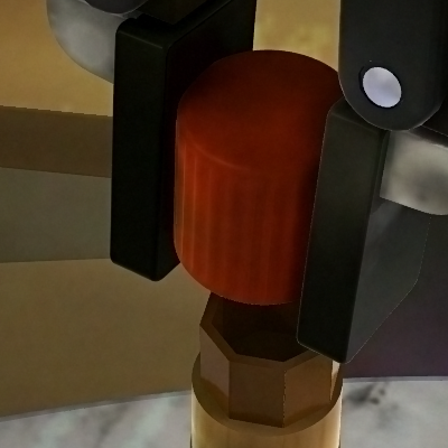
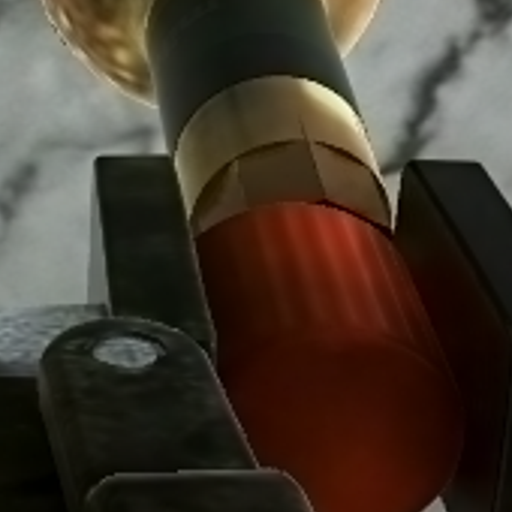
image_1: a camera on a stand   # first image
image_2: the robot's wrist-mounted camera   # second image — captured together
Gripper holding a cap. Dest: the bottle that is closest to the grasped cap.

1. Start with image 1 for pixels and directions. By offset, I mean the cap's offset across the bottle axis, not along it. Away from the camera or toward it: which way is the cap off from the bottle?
away
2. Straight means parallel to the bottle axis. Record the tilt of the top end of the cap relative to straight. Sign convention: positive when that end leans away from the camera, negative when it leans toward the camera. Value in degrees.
-3°
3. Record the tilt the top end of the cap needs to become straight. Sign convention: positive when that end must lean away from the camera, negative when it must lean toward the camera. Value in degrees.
3°
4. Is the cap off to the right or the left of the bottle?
It's off to the left.
